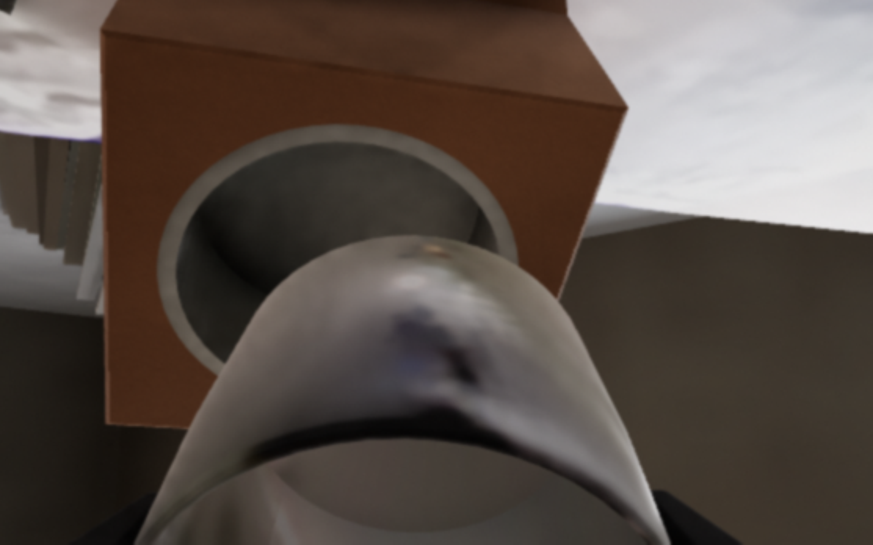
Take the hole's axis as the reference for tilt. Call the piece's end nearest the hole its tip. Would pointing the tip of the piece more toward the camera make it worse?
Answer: No
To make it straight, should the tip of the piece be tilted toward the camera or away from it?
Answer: The tip should be tilted 11° toward the camera.
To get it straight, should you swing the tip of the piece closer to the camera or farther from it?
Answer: closer
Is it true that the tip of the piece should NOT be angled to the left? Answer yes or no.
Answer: no
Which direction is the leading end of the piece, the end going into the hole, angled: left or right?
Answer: right
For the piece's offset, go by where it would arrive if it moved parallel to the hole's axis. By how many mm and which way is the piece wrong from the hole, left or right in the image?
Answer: 11.4 mm right
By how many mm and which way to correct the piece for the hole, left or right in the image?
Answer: 11.4 mm left
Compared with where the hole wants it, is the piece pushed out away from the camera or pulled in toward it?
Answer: Pulled in
